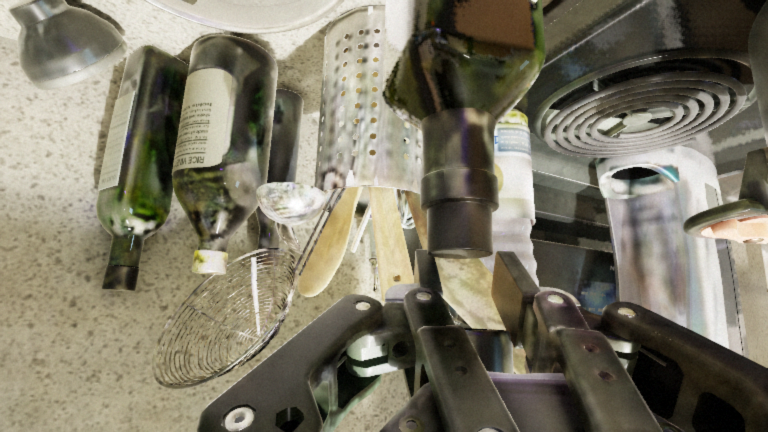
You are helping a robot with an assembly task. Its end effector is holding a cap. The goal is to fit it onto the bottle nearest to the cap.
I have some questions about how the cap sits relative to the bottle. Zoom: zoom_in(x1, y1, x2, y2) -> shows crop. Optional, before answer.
zoom_in(390, 230, 550, 390)
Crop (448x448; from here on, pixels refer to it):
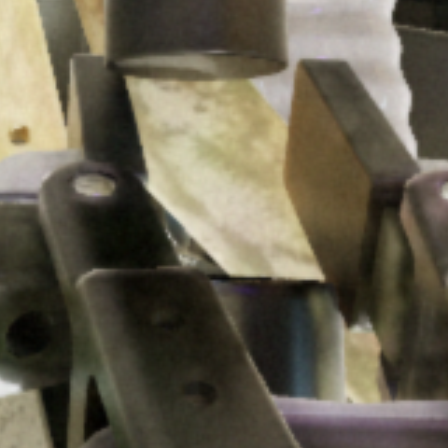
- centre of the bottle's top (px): [195, 69]
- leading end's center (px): [222, 277]
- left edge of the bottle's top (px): [103, 69]
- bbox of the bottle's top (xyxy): [105, 54, 289, 81]
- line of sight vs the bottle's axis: 81°
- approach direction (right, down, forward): [0.03, -0.97, 0.24]
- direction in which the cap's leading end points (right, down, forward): [0.03, -0.97, 0.24]
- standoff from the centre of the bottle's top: 27.2 mm
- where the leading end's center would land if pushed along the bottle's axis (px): [218, 74]
